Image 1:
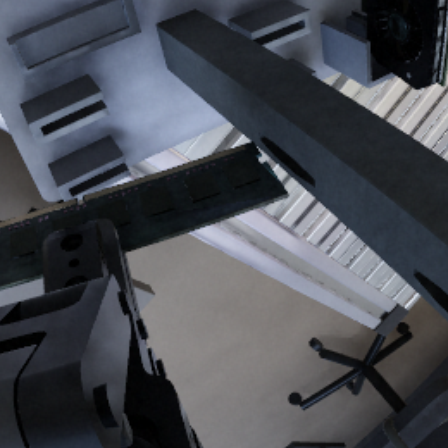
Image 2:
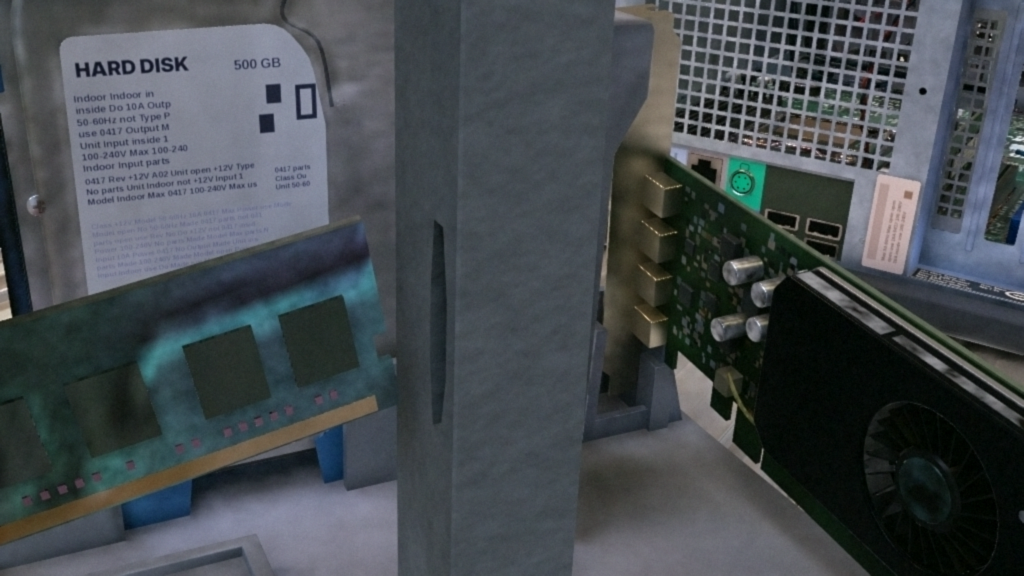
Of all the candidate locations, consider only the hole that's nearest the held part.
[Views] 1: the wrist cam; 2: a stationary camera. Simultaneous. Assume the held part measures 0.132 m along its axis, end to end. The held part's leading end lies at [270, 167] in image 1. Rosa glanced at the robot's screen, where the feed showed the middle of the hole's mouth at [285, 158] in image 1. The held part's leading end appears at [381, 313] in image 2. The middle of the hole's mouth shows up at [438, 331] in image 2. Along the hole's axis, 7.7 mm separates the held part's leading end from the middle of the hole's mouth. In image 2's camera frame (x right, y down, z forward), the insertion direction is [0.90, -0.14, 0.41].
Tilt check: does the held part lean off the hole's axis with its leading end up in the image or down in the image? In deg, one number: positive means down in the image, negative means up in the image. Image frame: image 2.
-9
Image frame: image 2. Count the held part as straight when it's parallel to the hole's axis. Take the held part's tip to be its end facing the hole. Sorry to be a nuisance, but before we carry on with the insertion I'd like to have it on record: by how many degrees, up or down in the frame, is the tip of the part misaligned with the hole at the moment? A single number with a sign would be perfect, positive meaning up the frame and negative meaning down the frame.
+9°
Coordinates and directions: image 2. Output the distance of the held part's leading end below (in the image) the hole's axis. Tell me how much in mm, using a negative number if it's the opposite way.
-4
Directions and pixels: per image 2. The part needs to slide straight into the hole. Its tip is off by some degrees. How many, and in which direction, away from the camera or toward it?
6 degrees, toward the camera.
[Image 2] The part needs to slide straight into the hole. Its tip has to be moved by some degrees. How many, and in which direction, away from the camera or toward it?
6 degrees, away from the camera.
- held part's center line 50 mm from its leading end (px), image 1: [120, 216]
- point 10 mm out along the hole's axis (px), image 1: [260, 171]
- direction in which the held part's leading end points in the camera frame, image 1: [0.95, -0.31, 0.09]
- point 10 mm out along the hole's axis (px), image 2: [372, 342]
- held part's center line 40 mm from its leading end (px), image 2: [94, 406]
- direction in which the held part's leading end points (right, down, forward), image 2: [0.90, -0.30, 0.32]
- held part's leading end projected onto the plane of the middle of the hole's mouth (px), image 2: [431, 305]
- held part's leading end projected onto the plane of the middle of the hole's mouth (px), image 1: [289, 157]
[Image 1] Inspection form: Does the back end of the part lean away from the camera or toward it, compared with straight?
The back end leans 7° away from the camera.
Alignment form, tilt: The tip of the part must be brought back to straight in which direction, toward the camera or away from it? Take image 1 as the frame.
The tip must be brought back 7° away from the camera.
